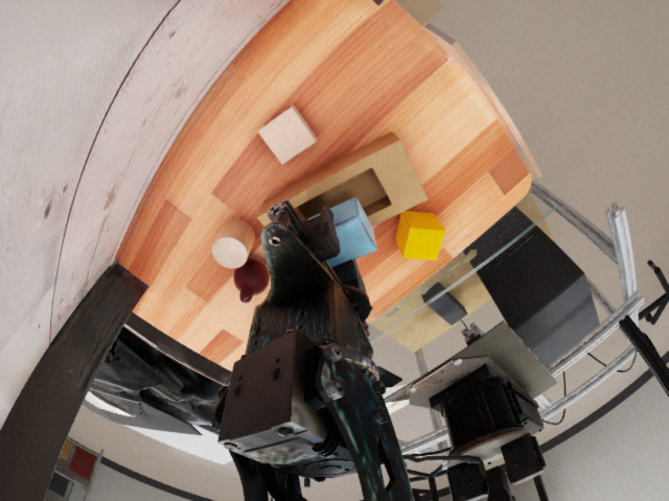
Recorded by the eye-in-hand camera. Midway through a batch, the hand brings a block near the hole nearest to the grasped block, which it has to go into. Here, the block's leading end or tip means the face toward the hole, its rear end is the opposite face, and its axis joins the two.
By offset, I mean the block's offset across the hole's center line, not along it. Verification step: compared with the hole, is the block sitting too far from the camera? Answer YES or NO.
YES
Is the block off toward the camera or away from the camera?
away from the camera
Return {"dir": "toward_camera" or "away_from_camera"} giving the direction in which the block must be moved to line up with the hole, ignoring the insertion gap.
{"dir": "toward_camera"}
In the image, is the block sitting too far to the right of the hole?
No
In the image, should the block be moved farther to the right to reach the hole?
Yes
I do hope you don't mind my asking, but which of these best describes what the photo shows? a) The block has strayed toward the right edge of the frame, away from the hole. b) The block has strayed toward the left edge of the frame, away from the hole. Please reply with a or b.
b
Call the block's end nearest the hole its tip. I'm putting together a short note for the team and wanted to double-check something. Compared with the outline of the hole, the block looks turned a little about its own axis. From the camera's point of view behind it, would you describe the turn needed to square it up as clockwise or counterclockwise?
Counterclockwise
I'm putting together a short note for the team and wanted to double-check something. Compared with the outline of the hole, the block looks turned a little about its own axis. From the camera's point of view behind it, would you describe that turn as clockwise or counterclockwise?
Clockwise
